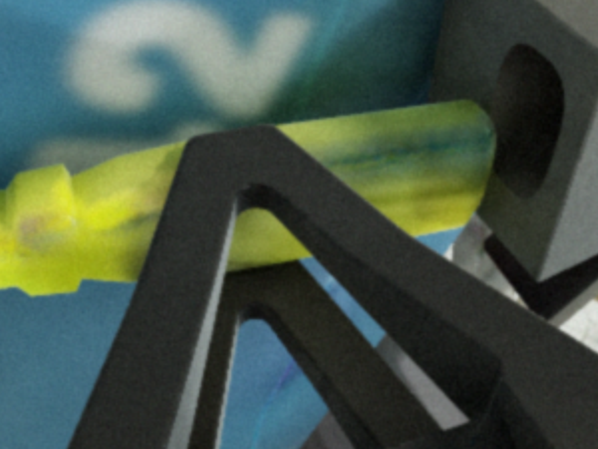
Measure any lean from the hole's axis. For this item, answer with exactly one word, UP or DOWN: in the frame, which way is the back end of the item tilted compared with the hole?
UP
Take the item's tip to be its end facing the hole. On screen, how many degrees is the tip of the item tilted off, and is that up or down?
10°, down
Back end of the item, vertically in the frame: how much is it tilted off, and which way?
10°, up
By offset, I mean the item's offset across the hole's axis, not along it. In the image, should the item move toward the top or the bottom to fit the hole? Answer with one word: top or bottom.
top
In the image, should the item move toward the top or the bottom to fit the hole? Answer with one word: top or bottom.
top
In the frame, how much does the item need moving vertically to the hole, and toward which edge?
4 mm, toward the top edge
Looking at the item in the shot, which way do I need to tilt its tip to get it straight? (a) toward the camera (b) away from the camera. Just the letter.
b
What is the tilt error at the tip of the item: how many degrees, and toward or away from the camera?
5° toward the camera
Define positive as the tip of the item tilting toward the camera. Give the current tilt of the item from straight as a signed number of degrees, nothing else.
5
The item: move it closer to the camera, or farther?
Closer
